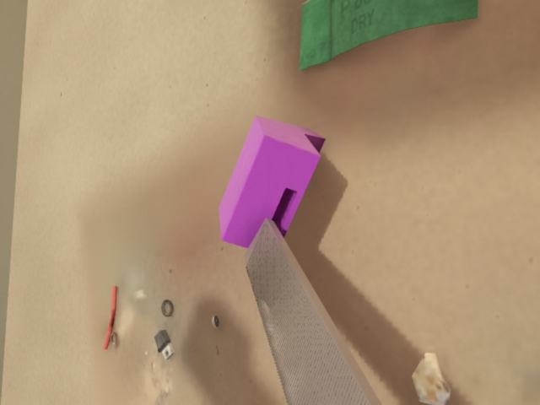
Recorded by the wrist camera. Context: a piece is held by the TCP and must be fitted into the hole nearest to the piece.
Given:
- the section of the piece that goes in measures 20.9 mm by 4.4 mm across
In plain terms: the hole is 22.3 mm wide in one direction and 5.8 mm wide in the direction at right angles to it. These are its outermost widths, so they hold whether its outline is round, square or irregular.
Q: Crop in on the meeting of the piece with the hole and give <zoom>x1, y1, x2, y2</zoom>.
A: <zoom>160, 160, 360, 360</zoom>
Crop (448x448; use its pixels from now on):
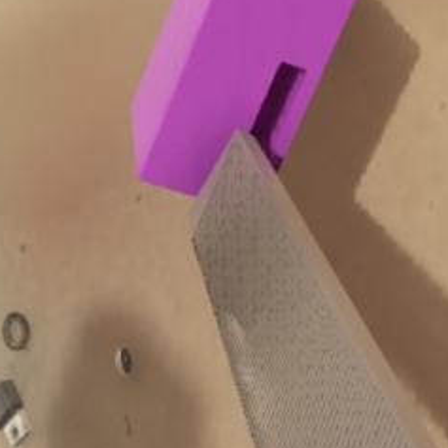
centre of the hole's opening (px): (272, 116)
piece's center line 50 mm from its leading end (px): (271, 291)
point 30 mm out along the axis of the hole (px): (298, 184)
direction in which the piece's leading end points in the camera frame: [-0.18, -0.30, 0.94]
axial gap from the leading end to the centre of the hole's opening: 3 mm
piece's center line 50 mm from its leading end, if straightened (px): (253, 315)
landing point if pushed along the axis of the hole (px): (218, 167)

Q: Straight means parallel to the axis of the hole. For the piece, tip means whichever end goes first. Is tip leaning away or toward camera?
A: away

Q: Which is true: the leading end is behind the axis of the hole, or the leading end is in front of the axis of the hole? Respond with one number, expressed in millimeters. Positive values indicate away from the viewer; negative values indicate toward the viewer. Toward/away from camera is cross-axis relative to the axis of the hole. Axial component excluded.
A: 7

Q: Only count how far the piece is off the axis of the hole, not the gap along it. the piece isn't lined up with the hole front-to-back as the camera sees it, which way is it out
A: back, away from the camera

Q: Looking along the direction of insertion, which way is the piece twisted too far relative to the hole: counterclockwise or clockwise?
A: clockwise

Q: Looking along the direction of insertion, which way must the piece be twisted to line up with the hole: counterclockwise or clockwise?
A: counterclockwise
